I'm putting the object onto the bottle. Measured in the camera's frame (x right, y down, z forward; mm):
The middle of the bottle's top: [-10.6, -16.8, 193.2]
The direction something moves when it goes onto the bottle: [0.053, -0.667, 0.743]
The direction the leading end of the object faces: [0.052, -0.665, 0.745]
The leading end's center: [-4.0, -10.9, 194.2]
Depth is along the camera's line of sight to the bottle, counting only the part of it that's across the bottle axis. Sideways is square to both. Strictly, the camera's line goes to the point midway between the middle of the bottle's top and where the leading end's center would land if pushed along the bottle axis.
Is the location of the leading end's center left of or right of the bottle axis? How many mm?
Right, 7.4 mm
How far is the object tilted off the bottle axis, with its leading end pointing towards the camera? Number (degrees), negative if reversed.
0
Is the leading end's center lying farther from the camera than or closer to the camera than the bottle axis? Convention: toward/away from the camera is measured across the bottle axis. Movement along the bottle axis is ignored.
Farther
